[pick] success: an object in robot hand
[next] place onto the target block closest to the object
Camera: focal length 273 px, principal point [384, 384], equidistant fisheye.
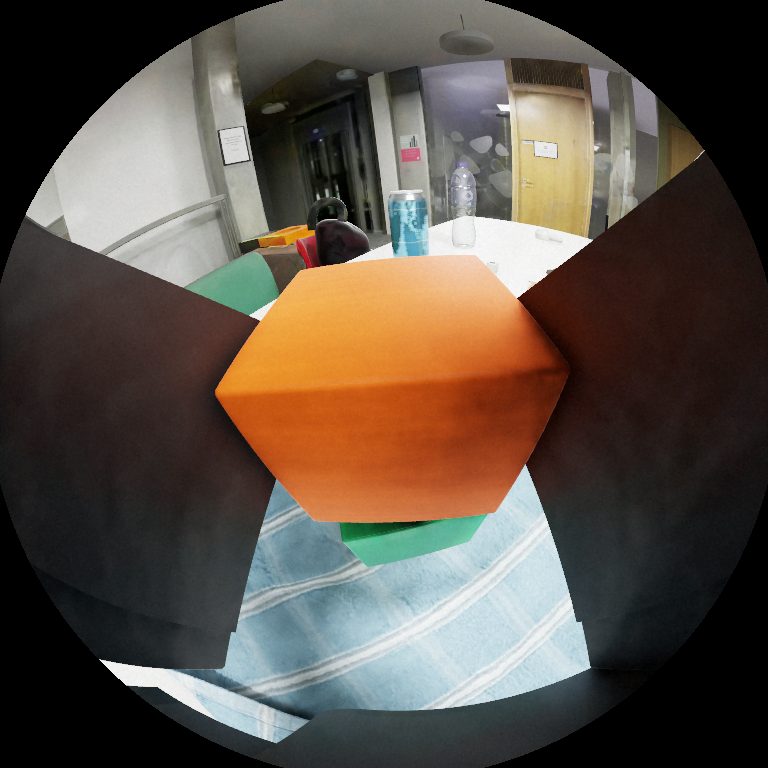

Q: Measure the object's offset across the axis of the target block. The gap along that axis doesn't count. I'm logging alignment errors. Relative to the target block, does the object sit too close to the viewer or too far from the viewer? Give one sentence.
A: It sits too close to the viewer.
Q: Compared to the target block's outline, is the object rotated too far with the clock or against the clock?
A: with
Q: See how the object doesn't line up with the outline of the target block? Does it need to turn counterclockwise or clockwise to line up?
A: counterclockwise
